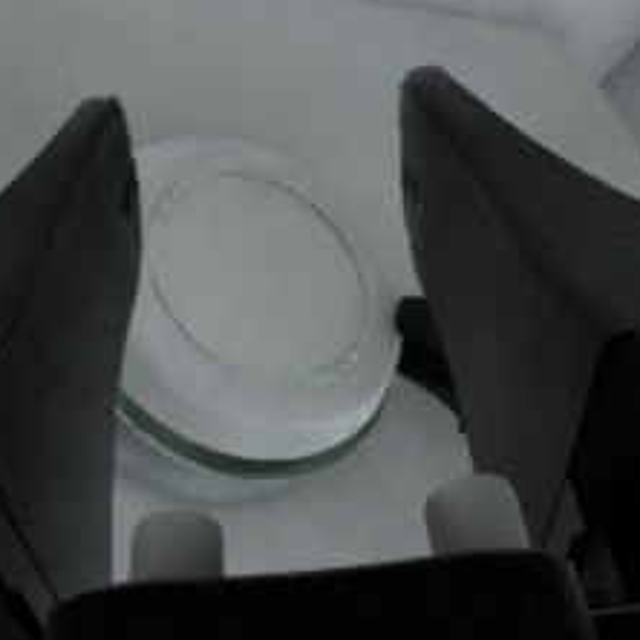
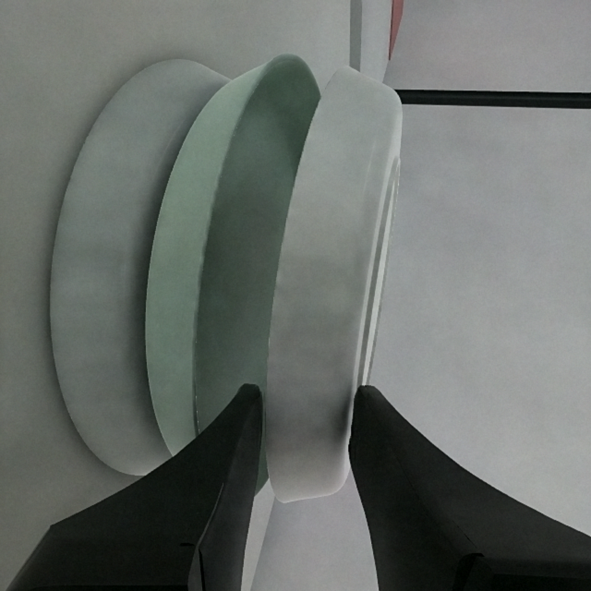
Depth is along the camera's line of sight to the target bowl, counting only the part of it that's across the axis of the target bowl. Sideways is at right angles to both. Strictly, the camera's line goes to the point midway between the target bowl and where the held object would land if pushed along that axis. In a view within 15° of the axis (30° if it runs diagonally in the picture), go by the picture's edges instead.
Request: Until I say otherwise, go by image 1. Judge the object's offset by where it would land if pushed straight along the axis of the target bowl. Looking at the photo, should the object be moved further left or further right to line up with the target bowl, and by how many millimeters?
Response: Further right, 9.3 mm
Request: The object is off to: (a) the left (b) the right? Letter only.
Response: a
